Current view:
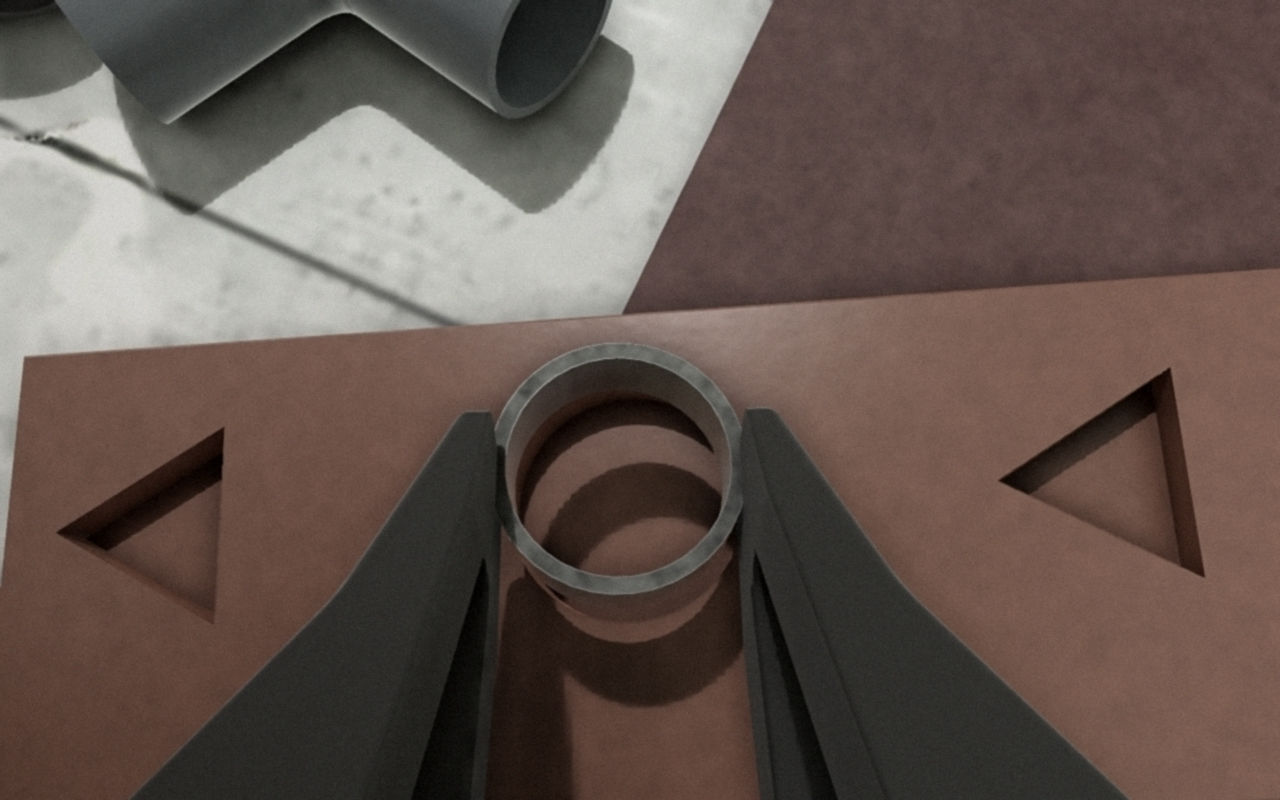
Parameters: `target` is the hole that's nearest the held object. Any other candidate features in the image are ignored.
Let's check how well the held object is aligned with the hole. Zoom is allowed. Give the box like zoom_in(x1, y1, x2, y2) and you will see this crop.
zoom_in(470, 350, 860, 740)
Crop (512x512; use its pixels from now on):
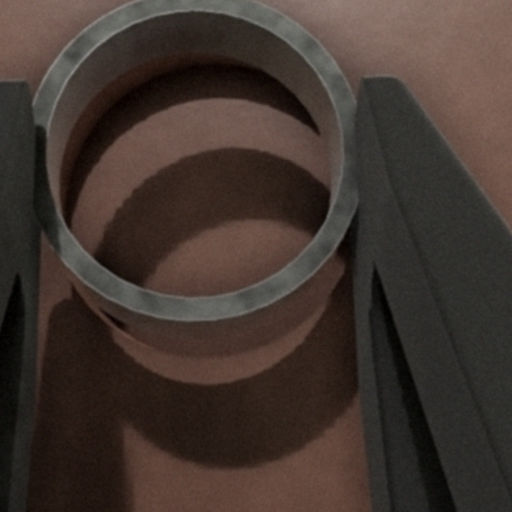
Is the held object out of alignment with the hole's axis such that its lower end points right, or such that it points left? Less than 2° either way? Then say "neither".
Left
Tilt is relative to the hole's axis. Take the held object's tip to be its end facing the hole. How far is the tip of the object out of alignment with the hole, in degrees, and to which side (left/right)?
6 degrees, left
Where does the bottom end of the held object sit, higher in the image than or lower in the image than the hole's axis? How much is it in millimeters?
0.2 mm higher
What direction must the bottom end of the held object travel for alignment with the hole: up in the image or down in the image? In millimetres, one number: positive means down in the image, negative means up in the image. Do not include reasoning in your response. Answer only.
0.2
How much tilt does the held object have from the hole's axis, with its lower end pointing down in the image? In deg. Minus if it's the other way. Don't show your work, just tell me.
4
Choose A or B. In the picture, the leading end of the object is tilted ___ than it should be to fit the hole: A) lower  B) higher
A
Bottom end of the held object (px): [195, 181]
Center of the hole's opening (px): [204, 198]
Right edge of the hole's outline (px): [362, 195]
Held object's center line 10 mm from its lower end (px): [194, 152]
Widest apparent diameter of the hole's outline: 314 px
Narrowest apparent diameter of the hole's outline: 306 px
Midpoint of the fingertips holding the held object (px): [195, 131]
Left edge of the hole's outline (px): [50, 200]
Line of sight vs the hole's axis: 11°
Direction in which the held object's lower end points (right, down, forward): [-0.01, 0.31, 0.95]
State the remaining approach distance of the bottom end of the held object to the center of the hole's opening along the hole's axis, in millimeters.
Unclear when looking along the axis: about 6 to 20 mm. A side view would help.
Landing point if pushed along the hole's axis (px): [206, 196]
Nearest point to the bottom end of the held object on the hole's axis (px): [194, 183]
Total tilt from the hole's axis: 8°
